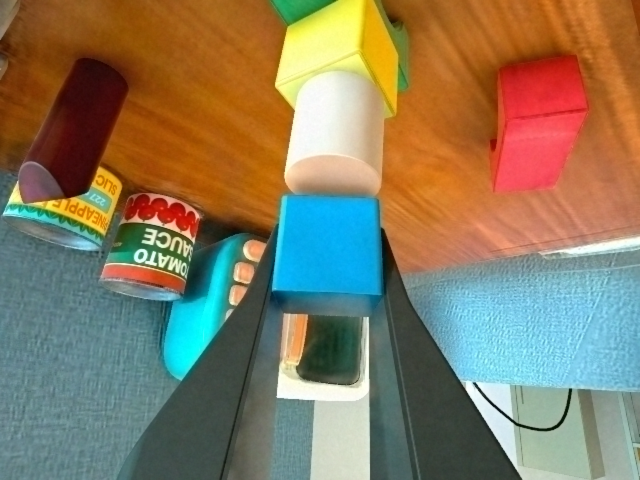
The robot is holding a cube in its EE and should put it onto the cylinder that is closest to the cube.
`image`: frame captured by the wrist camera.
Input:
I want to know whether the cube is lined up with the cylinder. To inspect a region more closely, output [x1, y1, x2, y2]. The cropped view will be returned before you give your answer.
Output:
[230, 110, 470, 350]
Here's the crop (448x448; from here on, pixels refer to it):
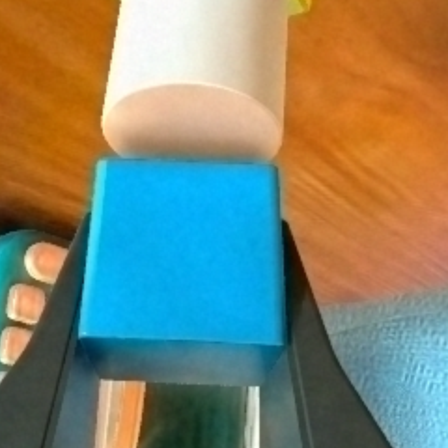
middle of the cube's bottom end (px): (185, 201)
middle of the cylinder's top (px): (191, 138)
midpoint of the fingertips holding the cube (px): (192, 239)
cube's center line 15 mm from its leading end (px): (182, 281)
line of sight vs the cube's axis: 63°
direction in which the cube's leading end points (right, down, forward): [0.04, -0.91, 0.40]
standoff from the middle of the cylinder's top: 0.4 cm
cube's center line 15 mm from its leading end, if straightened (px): (177, 282)
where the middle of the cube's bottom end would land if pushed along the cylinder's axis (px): (187, 182)
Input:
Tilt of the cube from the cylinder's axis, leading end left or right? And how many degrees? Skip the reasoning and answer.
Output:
left, 3°
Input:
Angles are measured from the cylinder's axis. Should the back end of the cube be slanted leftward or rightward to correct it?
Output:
It should be slanted leftward.
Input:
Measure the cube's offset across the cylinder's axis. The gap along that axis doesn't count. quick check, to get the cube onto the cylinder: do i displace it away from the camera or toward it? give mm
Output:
toward the camera, 15 mm
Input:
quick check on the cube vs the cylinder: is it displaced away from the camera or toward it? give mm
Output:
away from the camera, 15 mm
